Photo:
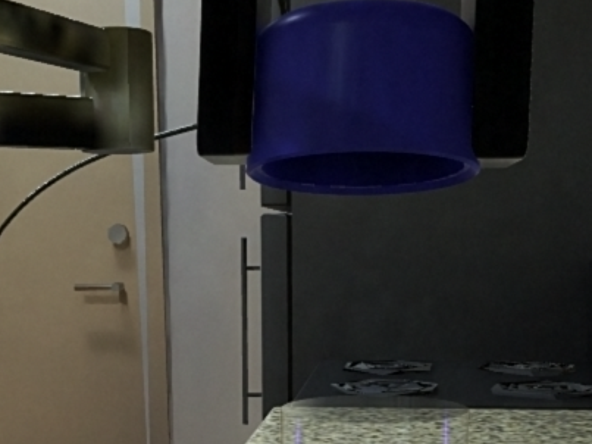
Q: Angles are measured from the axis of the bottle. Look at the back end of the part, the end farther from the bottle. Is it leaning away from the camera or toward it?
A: Away
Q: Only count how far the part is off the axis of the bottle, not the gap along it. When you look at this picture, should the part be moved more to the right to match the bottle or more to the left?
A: right
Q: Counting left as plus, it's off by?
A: 1.8 mm
